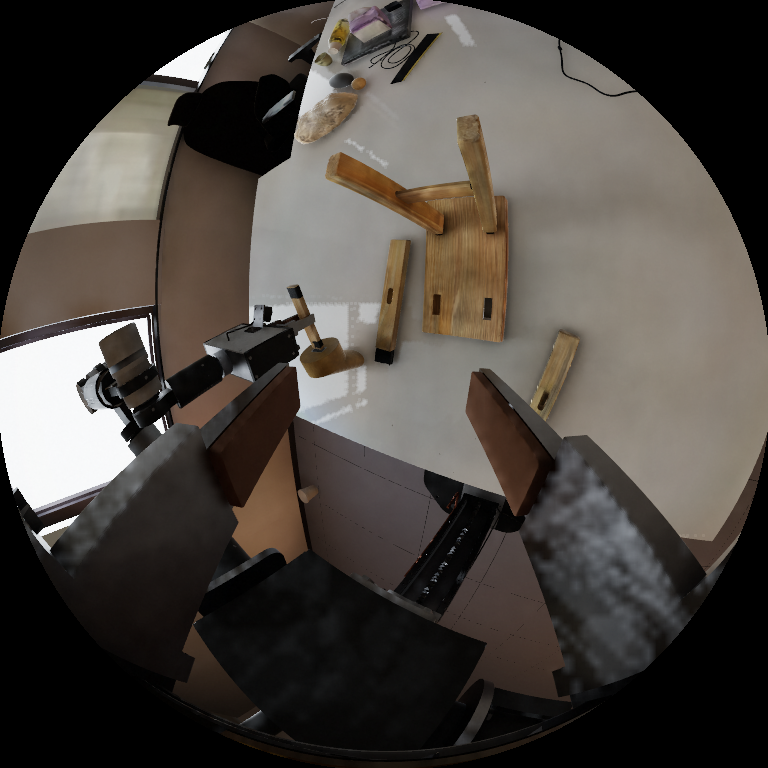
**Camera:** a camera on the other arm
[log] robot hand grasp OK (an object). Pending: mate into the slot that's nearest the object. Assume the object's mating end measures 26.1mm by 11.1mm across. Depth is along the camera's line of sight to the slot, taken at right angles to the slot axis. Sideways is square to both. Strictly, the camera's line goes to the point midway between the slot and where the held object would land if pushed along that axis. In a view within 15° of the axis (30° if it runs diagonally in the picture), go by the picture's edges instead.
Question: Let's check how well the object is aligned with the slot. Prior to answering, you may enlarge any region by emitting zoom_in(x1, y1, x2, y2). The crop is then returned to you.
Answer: zoom_in(260, 290, 360, 390)
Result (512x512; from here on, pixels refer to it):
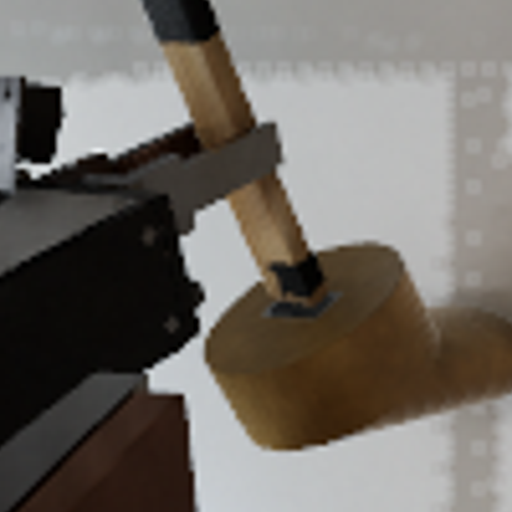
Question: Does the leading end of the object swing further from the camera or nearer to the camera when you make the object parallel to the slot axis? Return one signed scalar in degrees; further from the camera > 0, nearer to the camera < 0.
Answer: -8
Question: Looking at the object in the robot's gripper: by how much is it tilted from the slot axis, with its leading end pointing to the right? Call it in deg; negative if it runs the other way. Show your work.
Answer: Leading end at (299, 295)
50 mm back along its center line: (252, 188)
If it were straight, that would be at (242, 185)
The difference has a component of 8.0 px to the right
At about 2.76 px/mm, that's 8.0 / 2.76 = 2.9 mm
Its back end leans asin(2.9 / 50) = 3° that way, so its leading end points to the left
Final answer: -3
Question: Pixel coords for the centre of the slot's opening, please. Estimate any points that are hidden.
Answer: (300, 304)
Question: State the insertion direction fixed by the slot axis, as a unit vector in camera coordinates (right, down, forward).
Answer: [0.31, 0.74, 0.60]
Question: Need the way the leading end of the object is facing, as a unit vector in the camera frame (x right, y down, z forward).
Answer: [0.20, 0.70, 0.69]
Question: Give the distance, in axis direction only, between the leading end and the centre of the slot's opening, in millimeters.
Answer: 3.1 mm
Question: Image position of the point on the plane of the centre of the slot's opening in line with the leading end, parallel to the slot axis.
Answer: (303, 302)
